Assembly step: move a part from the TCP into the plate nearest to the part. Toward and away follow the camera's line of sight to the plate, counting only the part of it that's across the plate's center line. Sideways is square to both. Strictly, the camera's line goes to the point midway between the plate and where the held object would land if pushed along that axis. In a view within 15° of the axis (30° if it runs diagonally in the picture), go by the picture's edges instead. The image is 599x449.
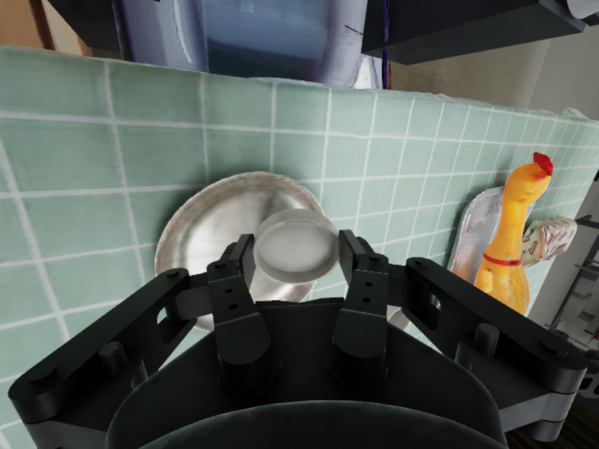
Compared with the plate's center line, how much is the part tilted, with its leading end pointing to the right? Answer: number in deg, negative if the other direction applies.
28.6

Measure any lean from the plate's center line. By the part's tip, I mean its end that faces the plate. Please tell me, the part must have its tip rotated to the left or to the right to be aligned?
To the left.

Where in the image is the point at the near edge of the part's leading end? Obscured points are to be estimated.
(273, 213)

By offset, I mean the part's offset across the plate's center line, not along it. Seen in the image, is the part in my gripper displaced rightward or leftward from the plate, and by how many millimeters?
Rightward, 28.4 mm

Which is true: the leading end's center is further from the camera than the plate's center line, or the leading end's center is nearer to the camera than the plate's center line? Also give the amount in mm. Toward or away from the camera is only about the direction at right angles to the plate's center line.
nearer, 16.7 mm

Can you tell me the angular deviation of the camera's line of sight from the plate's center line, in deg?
34.7 degrees

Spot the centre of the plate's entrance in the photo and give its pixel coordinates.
(255, 258)

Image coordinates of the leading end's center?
(296, 243)

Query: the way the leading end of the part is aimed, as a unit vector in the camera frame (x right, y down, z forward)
[-0.05, -0.59, 0.81]

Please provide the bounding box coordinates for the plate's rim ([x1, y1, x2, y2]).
[157, 175, 325, 329]

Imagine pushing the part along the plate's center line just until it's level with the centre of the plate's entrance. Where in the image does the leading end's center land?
(270, 220)

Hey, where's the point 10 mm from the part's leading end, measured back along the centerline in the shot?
(297, 253)

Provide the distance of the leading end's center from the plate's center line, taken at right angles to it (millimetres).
32.9 mm
